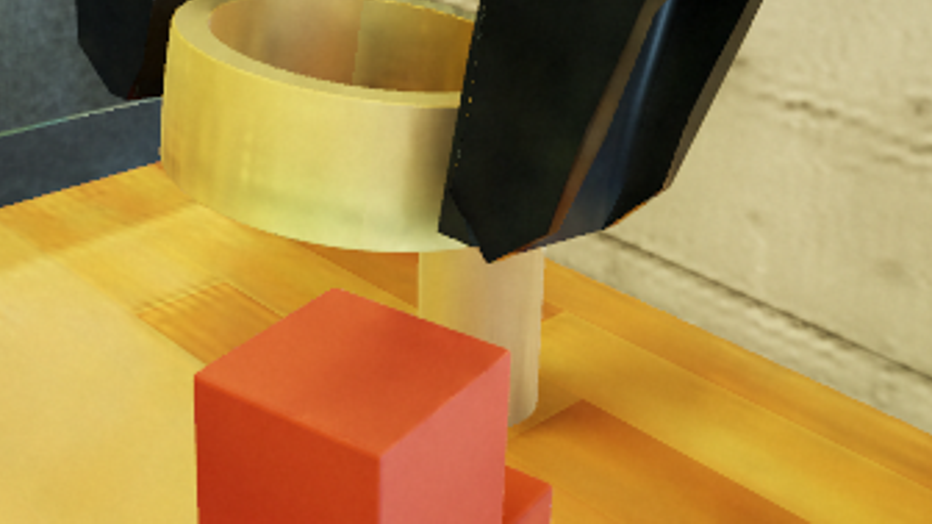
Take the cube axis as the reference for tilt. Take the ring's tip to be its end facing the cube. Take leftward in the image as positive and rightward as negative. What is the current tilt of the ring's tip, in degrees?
8°
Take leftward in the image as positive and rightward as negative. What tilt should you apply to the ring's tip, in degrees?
-8°
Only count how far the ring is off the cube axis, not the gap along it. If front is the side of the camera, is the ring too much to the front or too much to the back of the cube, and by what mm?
Too much to the front, 14.4 mm.
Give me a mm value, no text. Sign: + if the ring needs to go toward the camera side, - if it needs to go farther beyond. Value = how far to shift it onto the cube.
-14.4
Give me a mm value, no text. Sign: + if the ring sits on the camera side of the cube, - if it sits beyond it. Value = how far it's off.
14.4
